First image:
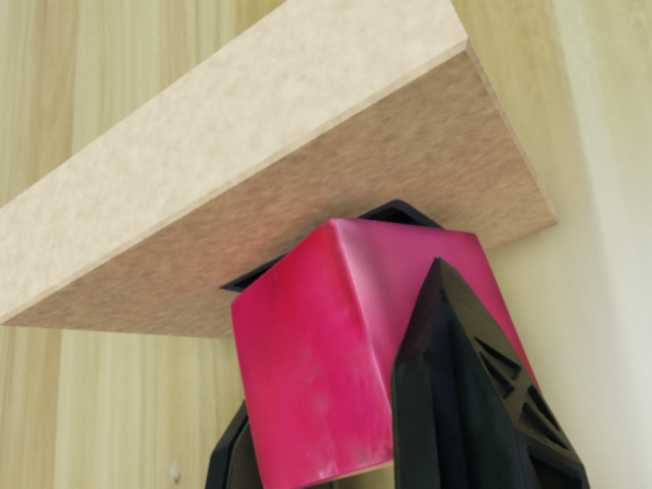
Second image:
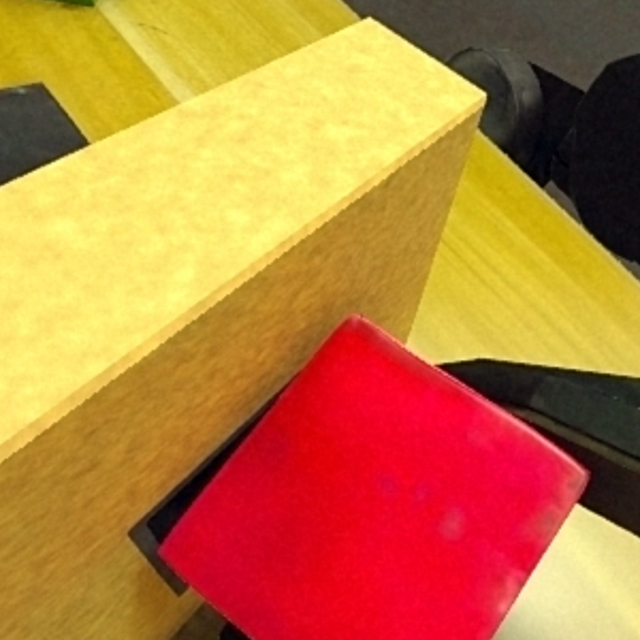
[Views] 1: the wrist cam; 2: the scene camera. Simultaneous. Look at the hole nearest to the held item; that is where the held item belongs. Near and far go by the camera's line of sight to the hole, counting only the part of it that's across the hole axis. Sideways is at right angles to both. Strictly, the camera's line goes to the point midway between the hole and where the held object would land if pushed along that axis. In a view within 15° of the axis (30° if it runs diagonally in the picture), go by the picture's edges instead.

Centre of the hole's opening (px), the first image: (352, 263)
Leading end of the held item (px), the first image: (351, 267)
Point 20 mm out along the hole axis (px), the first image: (379, 345)
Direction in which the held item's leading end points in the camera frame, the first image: [-0.24, -0.88, 0.40]
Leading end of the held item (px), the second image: (302, 438)
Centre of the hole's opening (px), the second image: (268, 460)
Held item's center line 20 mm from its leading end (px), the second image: (400, 512)
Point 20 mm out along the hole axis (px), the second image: (360, 531)
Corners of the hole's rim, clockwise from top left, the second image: (145, 523), (356, 324), (337, 425), (187, 586)
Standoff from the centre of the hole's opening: 4.0 mm
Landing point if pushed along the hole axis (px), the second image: (283, 423)
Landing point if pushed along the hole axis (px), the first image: (346, 250)
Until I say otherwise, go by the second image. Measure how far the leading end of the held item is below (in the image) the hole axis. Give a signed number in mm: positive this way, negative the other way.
-5.9
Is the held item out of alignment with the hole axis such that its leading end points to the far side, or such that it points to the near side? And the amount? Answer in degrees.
3° to the far side
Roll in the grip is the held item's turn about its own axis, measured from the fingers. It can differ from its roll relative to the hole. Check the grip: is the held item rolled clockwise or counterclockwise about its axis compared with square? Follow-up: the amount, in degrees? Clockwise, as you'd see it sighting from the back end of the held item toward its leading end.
7° counterclockwise
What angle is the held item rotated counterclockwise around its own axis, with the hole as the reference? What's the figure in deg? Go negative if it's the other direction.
22
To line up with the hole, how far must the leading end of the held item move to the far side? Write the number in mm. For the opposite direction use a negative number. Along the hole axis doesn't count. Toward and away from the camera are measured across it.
8.1
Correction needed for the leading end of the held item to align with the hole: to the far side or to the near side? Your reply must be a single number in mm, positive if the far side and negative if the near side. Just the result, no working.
8.1
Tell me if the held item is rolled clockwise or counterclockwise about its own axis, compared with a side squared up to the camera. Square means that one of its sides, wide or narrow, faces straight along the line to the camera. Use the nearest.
Counterclockwise
